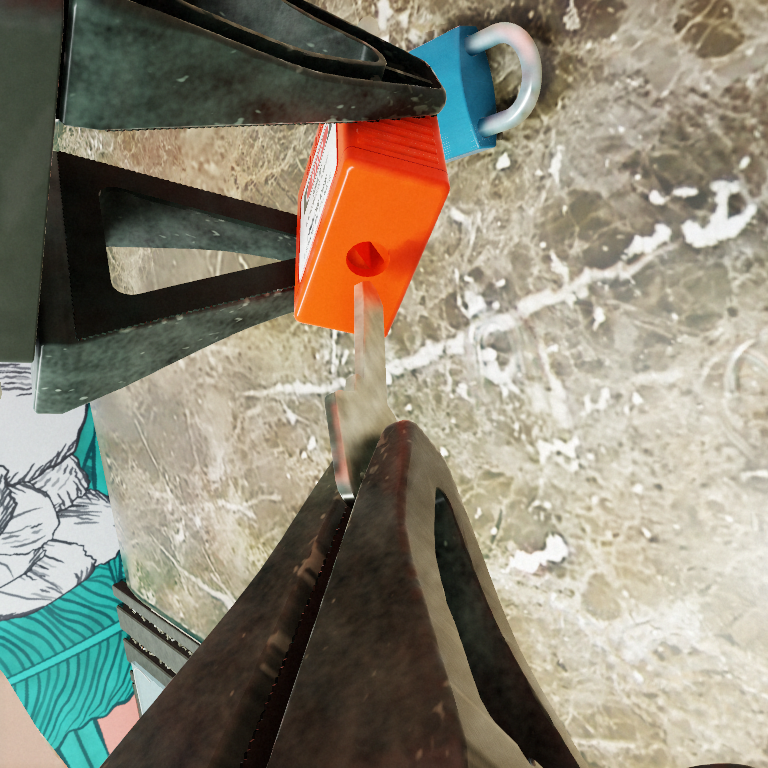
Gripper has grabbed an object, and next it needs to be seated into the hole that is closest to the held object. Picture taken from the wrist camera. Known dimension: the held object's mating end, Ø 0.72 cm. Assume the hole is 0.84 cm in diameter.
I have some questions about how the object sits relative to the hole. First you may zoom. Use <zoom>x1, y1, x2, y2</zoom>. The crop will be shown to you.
<zoom>240, 220, 480, 460</zoom>
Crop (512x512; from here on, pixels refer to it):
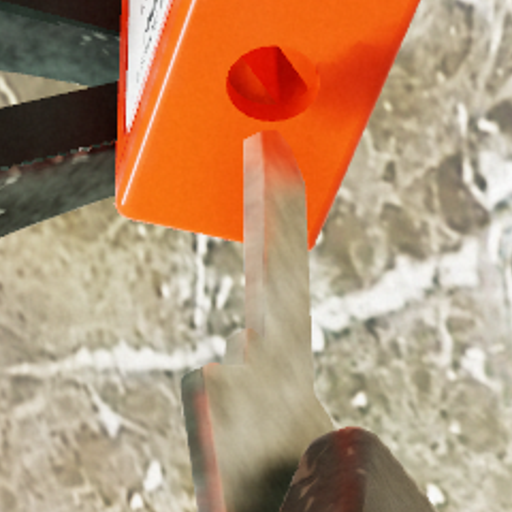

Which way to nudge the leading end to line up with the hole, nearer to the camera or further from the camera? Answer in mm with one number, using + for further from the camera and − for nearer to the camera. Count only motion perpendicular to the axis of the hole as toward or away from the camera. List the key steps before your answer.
Leading end at [274, 142], hole at [272, 84]
Gap along the axis ≈ 4.8 mm
Pushed straight in, it lands at [272, 109]
Its miss has a component of 25.7 px further from the camera
Scale that way ≈ 8.96 px/mm
Offset = 25.7 / 8.96 = 2.9 mm
Final answer: -2.9

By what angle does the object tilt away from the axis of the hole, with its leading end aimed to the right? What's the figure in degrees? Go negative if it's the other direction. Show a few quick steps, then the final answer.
Leading end at [274, 142]
30 mm back along its center line: [279, 382]
If it were straight, that would be at [288, 384]
The difference has a component of 8.8 px to the left
At about 12.92 px/mm, that's 8.8 / 12.92 = 0.7 mm
Its tail end leans asin(0.7 / 30) = 1° that way, so its leading end points to the right
Final answer: +1
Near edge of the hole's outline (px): [270, 45]
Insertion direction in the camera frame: [-0.05, -0.70, 0.71]
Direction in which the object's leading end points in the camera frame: [-0.03, -0.70, 0.72]
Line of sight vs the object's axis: 38 degrees
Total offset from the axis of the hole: 2.9 mm
